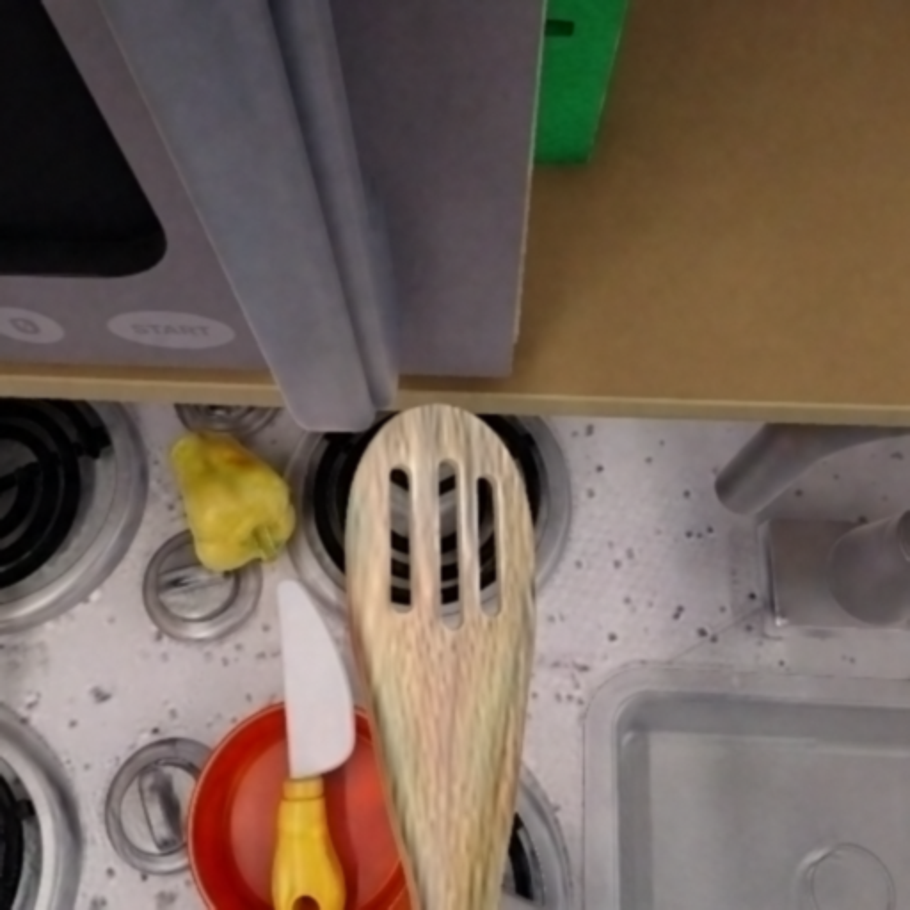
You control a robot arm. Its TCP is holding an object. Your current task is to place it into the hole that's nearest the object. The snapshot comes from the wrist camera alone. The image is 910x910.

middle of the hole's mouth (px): (488, 26)
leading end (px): (439, 404)
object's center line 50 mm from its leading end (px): (445, 707)
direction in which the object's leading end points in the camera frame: [-0.03, -0.96, 0.29]
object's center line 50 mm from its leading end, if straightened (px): (445, 706)
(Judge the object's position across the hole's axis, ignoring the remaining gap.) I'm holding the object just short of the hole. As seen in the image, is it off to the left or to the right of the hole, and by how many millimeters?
To the left, 11.4 mm
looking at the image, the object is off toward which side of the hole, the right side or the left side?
the left side
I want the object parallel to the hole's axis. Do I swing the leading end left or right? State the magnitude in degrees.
0°
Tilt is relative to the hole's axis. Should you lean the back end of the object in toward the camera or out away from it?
toward
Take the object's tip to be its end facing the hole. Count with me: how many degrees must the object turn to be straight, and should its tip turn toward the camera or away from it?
4 degrees, away from the camera.
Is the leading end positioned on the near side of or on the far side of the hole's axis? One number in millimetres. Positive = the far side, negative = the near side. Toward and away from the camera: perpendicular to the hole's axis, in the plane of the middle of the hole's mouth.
7.9
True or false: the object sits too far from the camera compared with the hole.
True
